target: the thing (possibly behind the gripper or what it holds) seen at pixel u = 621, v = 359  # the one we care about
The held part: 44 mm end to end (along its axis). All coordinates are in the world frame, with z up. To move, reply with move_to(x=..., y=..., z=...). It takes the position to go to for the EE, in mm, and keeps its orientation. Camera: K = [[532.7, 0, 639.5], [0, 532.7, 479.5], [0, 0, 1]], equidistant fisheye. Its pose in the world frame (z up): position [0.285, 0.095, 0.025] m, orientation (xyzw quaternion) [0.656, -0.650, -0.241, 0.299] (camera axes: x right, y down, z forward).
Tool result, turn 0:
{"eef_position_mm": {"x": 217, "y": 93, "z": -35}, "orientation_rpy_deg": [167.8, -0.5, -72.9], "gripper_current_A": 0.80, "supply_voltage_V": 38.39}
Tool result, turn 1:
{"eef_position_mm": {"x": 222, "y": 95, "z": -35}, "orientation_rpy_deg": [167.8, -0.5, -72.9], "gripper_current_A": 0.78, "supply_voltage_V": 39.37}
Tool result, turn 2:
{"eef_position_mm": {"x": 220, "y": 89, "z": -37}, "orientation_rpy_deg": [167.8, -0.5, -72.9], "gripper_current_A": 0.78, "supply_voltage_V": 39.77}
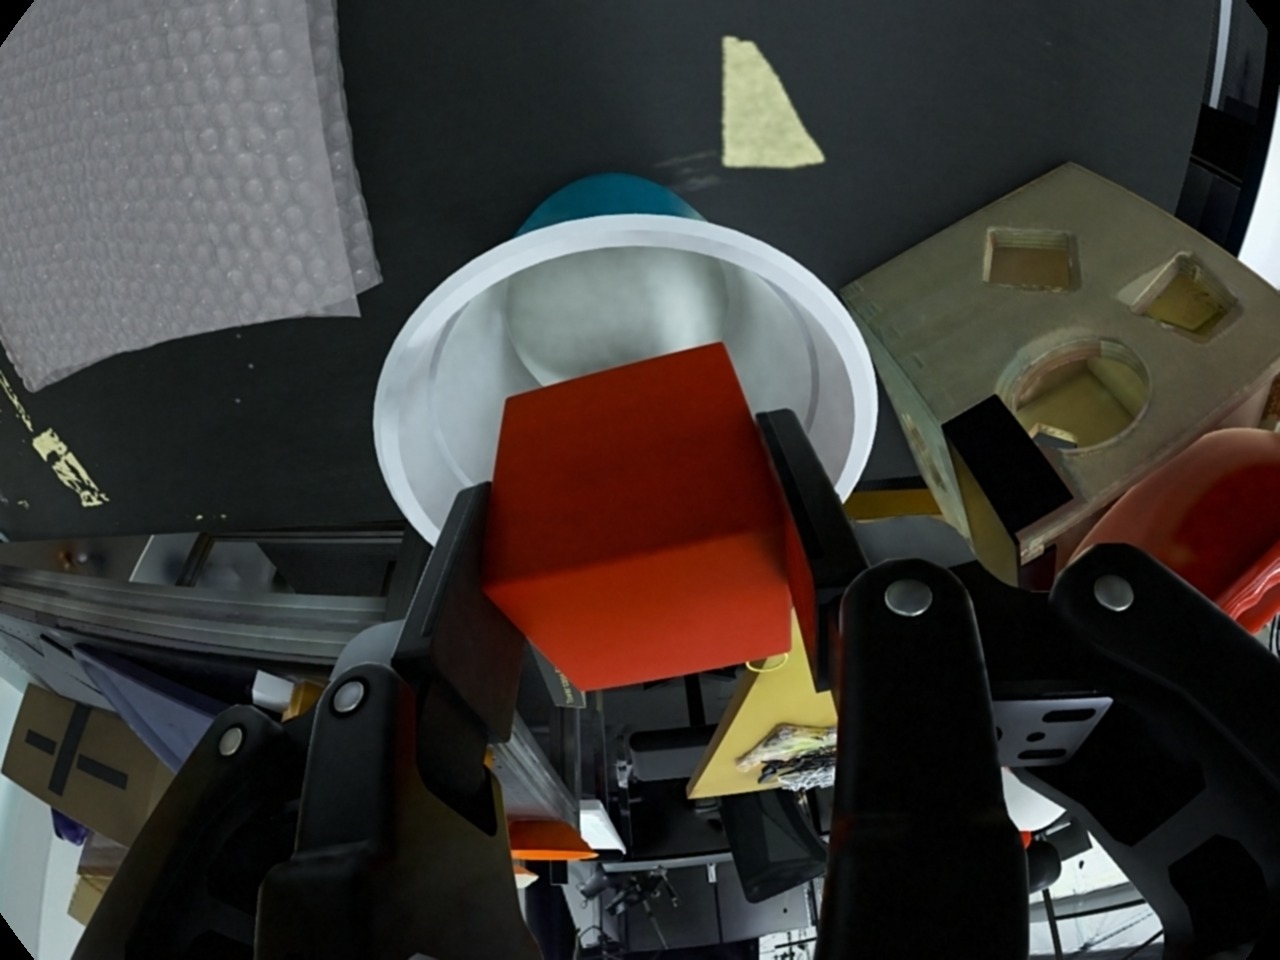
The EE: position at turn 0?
{"x": 217, "y": 93, "z": -35}
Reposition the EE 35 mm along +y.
move_to(x=220, y=124, z=-37)
